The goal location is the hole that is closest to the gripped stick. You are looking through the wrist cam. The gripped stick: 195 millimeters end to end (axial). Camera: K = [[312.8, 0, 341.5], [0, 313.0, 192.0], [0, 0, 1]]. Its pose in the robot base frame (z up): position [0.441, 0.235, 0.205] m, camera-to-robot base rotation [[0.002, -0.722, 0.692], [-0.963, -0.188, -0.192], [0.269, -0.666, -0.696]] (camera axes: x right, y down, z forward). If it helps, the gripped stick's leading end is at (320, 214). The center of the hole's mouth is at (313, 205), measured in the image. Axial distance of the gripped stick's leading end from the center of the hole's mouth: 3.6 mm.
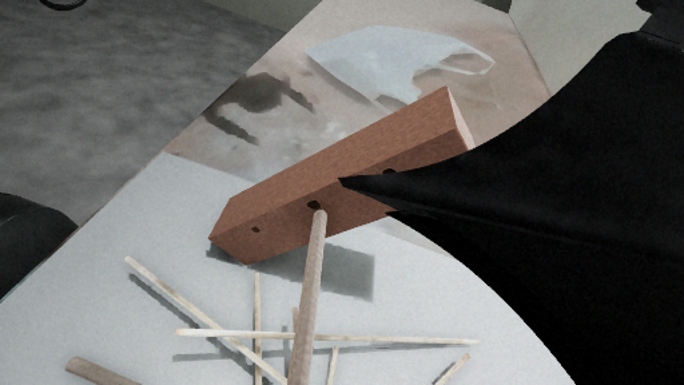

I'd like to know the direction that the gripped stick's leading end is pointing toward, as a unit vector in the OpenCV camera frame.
[0.03, -0.60, 0.80]

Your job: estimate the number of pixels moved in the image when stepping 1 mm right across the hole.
1.9

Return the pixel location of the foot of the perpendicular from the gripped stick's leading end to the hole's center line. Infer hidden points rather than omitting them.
(312, 210)

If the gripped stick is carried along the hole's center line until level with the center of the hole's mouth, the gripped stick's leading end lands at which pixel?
(321, 209)

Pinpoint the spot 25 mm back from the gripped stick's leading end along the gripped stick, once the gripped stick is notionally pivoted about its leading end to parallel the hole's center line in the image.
(311, 254)

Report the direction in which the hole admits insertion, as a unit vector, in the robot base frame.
[0.99, -0.13, 0.00]

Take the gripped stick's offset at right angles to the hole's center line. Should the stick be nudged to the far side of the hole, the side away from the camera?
No

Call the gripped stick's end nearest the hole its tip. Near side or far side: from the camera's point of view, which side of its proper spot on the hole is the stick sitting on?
Far side

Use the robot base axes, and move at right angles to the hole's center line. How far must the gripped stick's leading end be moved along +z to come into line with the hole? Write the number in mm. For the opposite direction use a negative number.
+1.5

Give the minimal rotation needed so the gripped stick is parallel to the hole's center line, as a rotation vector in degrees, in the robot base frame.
[-1, -9, -3]

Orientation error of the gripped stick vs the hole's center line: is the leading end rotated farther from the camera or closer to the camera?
farther

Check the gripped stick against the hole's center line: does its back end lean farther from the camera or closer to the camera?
closer

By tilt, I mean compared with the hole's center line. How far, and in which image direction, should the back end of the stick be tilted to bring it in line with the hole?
3.8° to the left

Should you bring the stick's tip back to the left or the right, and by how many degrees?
The right, 3.8°

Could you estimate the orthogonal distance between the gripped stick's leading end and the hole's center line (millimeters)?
5.0
